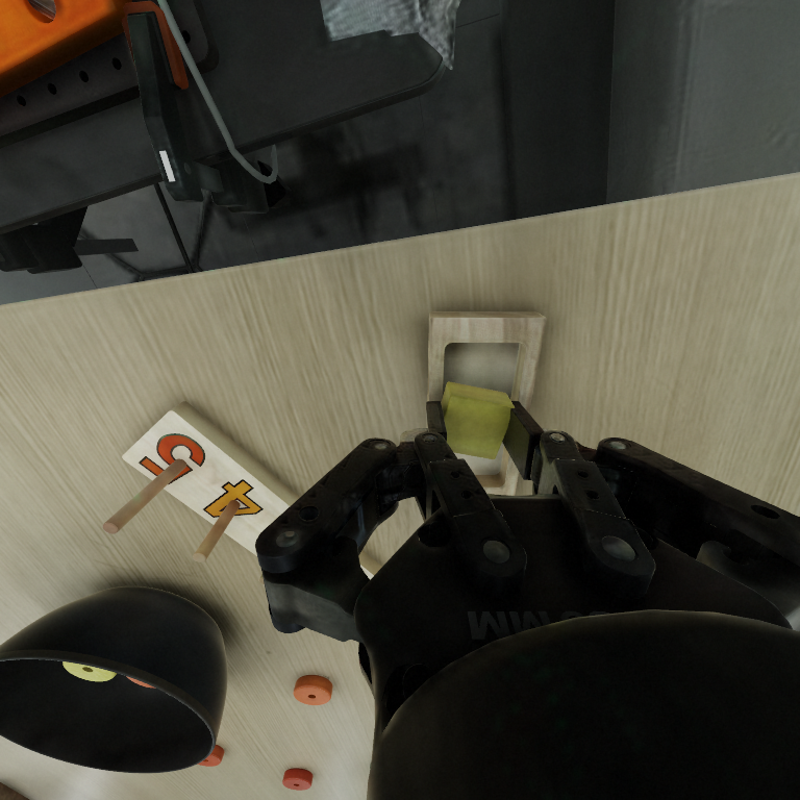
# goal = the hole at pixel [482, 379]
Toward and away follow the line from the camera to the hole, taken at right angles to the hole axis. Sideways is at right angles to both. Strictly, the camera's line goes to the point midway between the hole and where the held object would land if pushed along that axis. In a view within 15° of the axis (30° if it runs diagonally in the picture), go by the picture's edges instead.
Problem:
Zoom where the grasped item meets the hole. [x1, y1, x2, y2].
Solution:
[380, 290, 580, 490]
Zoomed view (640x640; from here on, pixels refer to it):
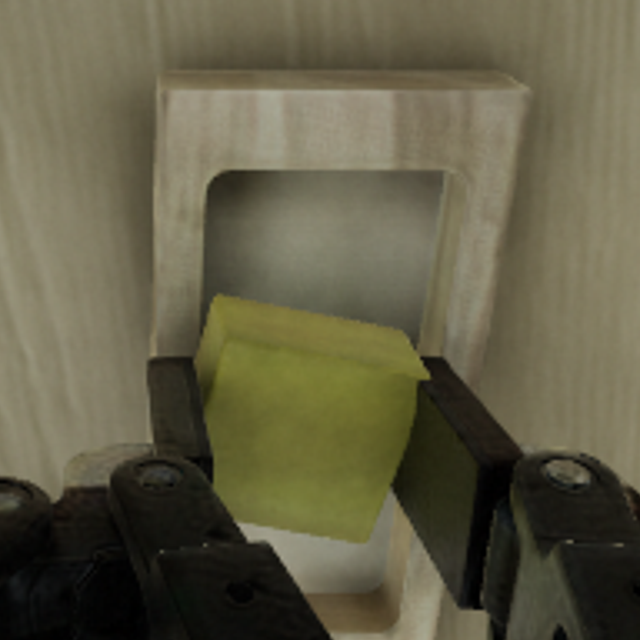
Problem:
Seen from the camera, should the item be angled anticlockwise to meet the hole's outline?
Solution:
Yes
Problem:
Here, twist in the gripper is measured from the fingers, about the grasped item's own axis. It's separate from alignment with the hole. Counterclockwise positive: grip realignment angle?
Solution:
+12.4°
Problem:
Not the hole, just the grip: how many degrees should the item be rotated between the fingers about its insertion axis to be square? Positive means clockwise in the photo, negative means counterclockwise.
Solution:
-12.4°
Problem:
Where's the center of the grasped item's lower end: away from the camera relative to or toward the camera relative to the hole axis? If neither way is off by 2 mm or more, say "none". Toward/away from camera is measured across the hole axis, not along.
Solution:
Away
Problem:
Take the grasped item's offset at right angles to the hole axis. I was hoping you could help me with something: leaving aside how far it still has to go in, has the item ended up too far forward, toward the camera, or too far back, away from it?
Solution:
back
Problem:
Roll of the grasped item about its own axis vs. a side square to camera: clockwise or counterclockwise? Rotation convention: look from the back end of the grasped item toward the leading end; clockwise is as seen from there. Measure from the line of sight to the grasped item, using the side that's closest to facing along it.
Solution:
Clockwise
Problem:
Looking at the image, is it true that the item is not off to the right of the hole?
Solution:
Yes
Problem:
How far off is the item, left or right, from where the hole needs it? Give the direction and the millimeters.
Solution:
12.6 mm left
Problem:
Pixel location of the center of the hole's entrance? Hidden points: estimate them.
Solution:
(325, 288)
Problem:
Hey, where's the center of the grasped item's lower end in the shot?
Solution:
(282, 393)
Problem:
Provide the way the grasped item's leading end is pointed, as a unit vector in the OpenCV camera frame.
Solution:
[0.03, -0.44, 0.90]
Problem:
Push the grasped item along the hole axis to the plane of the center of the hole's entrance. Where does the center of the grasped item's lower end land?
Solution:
(279, 384)
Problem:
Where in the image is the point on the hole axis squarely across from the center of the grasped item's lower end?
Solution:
(329, 295)
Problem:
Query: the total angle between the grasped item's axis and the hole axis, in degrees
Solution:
0.5°
